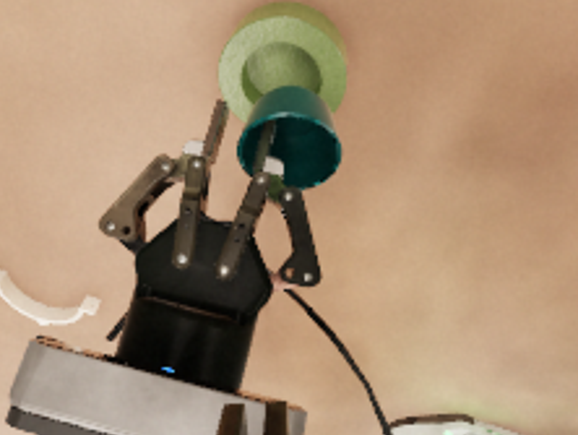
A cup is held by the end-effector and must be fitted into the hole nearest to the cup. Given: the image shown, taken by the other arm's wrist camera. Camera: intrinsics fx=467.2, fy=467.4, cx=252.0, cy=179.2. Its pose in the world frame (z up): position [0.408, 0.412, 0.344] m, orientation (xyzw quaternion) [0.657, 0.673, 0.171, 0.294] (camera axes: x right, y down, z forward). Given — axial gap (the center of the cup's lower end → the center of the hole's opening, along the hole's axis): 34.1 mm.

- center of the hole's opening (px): (280, 81)
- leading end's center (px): (291, 112)
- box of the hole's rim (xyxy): [240, 42, 321, 116]
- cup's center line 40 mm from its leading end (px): (289, 150)
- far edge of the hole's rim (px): (272, 115)
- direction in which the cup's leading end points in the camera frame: [0.09, -0.71, 0.70]
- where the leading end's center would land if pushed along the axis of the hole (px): (296, 88)
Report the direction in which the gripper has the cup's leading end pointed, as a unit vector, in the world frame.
[-0.12, -0.07, -0.99]
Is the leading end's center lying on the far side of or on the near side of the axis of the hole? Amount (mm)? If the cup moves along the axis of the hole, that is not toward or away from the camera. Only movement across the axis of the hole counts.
far side, 3 mm
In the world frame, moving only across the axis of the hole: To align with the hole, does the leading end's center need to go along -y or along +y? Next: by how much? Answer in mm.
-y, 12 mm
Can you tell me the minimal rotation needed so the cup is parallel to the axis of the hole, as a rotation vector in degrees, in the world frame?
[4, -7, 0]
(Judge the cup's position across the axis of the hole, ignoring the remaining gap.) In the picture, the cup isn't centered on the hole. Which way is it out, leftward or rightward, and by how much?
Rightward, 12 mm
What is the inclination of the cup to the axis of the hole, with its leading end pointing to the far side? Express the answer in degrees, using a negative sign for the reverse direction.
-5.7
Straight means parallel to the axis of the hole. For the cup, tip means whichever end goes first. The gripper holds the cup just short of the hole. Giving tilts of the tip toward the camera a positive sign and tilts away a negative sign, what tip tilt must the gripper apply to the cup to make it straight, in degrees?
-5.7°
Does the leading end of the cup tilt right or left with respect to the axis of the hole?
left
